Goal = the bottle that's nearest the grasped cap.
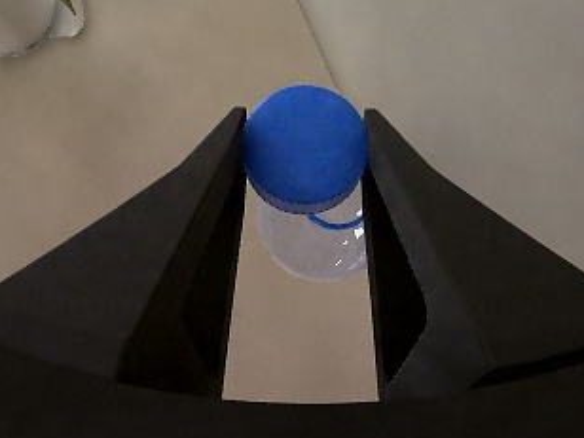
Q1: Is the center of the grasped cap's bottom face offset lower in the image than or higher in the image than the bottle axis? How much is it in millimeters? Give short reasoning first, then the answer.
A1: Bottom at [304, 156], bottle at [341, 184]
Gap along the axis ≈ 51.5 mm
Pushed straight on, it lands at [299, 195]
Its miss has a component of 10.4 px toward the bottom of the picture
Scale that way ≈ 2.73 px/mm
Offset = 10.4 / 2.73 = 3.8 mm
Final answer: 3.8 mm lower
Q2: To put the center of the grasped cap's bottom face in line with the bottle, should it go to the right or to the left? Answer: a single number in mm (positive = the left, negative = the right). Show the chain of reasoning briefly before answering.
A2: Bottom at [304, 156], bottle at [341, 184]
Gap along the axis ≈ 51.5 mm
Pushed straight on, it lands at [299, 195]
Its miss has a component of 42.6 px to the left
Scale that way ≈ 2.86 px/mm
Offset = 42.6 / 2.86 = 14.9 mm
Final answer: -14.9
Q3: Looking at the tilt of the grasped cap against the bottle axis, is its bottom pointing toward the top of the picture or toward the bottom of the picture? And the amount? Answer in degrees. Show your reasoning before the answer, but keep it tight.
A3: Bottom at [304, 156]
10 mm back along its center line: [305, 144]
If it were straight, that would be at [305, 144]
The difference has a component of 0.2 px toward the bottom of the picture
At about 4.17 px/mm, that's 0.2 / 4.17 = 0.0 mm
Its top leans asin(0.0 / 10) = 0° that way
Final answer: 0°
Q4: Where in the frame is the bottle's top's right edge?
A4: [377, 183]
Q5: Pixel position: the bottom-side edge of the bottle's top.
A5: [342, 220]
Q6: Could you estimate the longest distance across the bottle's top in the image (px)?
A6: 73
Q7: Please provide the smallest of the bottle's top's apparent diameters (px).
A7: 68
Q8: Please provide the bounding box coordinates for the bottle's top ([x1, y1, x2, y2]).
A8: [305, 150, 377, 219]
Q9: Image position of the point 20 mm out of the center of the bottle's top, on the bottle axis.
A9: [348, 171]
